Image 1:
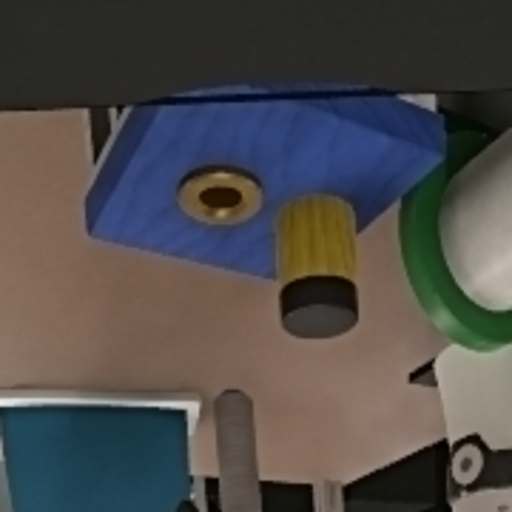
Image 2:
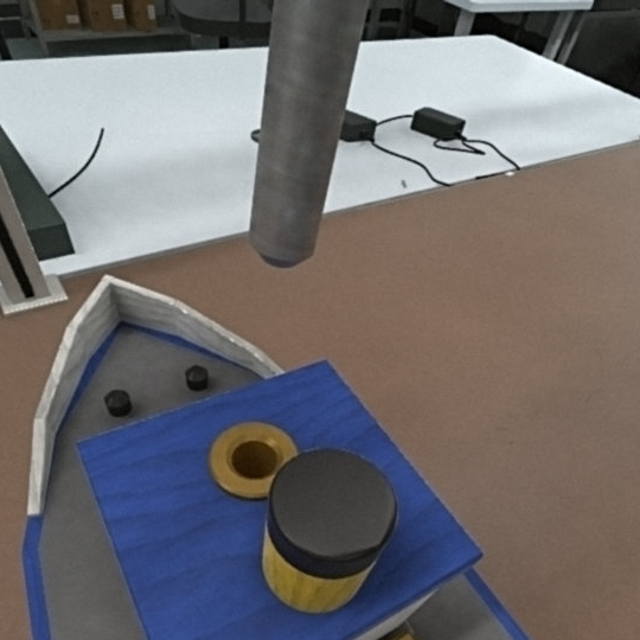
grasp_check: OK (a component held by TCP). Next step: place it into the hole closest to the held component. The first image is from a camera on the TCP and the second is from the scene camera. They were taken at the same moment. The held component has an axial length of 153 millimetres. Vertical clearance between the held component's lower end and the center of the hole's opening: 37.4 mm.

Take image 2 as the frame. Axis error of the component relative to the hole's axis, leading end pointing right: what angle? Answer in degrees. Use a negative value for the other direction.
-5.2
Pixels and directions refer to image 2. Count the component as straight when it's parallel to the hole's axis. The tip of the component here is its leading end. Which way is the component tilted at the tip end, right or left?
Left
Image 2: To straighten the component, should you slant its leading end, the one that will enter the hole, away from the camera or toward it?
away
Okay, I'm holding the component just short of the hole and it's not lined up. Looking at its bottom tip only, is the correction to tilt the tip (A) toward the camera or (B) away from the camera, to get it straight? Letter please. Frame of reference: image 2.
B
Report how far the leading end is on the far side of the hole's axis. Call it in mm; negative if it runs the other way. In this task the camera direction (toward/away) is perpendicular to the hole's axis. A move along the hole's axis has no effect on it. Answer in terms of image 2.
4
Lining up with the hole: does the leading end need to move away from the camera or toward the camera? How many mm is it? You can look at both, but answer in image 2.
4 mm toward
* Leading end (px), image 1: (232, 394)
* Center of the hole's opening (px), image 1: (221, 202)
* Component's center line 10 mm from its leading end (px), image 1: (236, 443)
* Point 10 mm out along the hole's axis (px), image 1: (224, 256)
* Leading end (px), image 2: (279, 259)
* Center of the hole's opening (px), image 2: (254, 456)
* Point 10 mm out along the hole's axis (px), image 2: (256, 421)
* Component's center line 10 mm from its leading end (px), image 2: (294, 167)
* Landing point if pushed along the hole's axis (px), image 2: (266, 441)
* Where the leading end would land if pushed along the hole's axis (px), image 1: (218, 189)
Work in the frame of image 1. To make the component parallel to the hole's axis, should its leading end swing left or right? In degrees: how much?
0.7° right
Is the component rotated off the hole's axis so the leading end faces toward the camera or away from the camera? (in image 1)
Away
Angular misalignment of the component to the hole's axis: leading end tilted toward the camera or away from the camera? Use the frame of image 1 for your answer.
Away
